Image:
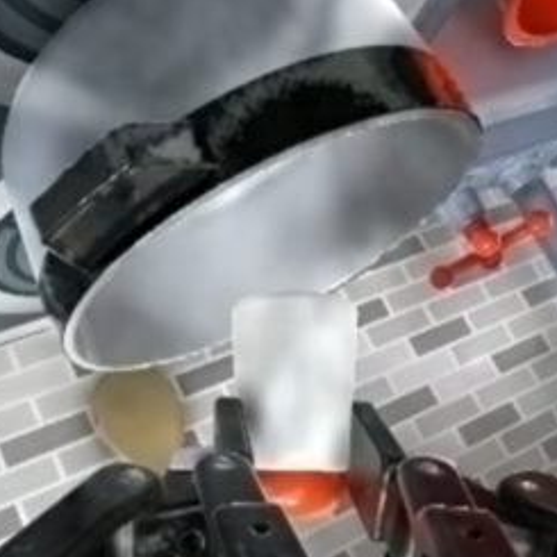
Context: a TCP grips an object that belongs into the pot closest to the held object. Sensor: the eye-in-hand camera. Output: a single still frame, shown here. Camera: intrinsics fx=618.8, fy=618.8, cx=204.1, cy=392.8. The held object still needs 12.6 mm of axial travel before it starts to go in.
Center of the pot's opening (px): (270, 270)
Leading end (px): (293, 305)
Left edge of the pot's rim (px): (96, 365)
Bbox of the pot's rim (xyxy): [75, 119, 471, 367]
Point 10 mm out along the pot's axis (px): (286, 300)
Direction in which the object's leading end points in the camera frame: [0.03, -0.99, 0.11]
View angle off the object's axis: 75°
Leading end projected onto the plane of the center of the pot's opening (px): (274, 267)
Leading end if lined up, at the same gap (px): (290, 308)
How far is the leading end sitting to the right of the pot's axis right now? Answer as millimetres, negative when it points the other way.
1
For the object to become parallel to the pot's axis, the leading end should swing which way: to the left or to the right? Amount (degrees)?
27° left
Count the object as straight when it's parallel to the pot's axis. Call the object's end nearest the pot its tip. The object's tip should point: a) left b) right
a
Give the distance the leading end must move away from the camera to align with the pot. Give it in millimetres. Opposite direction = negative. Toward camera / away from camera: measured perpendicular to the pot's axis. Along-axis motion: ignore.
1
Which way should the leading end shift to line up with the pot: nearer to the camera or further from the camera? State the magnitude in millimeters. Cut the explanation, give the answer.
1 mm further
